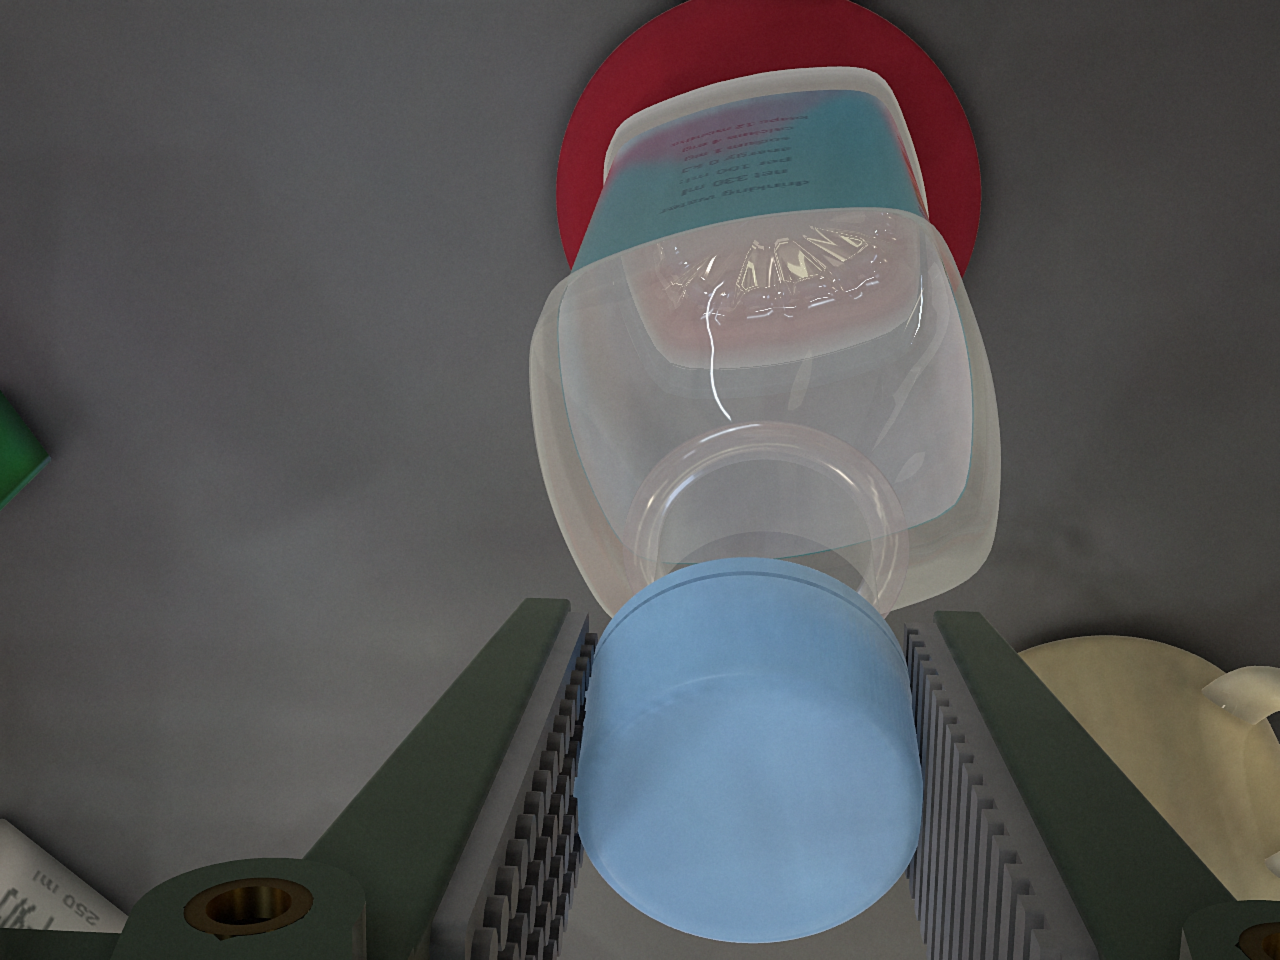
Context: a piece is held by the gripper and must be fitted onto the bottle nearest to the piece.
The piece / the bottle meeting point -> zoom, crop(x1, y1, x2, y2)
crop(240, 120, 1030, 910)
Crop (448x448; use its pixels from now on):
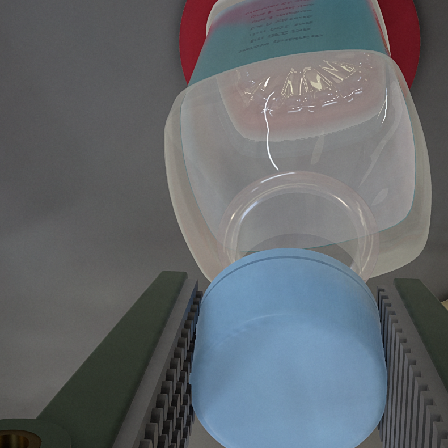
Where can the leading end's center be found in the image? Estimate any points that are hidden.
(288, 324)
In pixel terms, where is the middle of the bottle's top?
(297, 246)
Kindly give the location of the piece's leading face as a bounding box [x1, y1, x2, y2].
[198, 246, 379, 394]
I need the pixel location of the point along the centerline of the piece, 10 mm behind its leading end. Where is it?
(287, 360)
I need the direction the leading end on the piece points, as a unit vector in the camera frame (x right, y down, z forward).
[0.07, -0.47, 0.88]
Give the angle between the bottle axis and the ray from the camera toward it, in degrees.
29°
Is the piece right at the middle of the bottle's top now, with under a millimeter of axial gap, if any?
No
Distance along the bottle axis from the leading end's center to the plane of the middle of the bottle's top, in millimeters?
30.4 mm
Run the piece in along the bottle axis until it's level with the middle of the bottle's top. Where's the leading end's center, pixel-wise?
(290, 239)
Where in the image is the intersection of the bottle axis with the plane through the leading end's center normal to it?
(296, 332)
